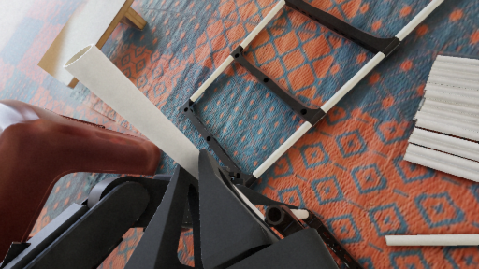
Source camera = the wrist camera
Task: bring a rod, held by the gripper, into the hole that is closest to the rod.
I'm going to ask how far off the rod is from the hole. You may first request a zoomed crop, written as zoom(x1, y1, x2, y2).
zoom(200, 160, 300, 260)
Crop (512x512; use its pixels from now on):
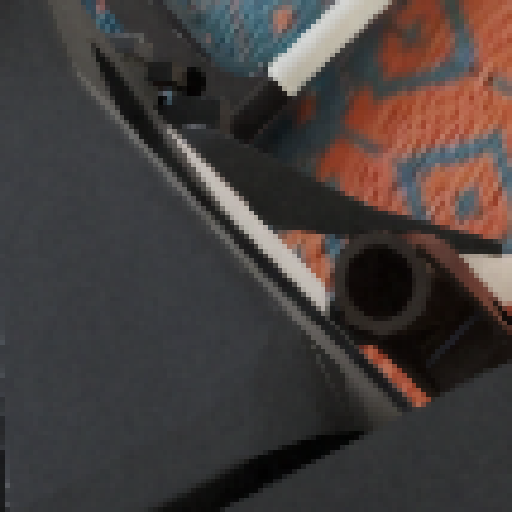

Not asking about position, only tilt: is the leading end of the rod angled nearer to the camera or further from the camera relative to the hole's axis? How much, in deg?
Hard to tell from this view: somewhere between 28.0° nearer and 30.0° further. I'd look again from closer, or from another side.

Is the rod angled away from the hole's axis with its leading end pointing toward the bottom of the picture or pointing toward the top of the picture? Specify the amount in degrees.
Can't tell exactly from this view: probably between 4.0° up and 54.0° down. A closer look or another angle would help.

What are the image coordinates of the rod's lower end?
(291, 306)

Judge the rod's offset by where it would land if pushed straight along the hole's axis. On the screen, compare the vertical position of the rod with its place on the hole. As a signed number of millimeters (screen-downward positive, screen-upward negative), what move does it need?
-4 mm

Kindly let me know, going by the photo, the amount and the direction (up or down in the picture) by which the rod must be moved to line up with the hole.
Up, 4 mm

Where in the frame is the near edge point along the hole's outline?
(413, 280)

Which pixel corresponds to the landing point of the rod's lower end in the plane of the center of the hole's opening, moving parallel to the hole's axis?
(337, 303)

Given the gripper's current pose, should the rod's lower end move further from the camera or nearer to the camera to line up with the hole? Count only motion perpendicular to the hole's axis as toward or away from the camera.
Nearer

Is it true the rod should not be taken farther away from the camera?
Yes

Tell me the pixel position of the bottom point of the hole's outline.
(382, 319)

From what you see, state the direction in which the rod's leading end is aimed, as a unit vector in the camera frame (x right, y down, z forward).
[0.42, 0.60, 0.68]

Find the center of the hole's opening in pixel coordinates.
(379, 281)

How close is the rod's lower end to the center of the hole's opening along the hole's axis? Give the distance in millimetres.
Hard to tell at this size: probably 7 to 32 mm. A closer look would settle it.
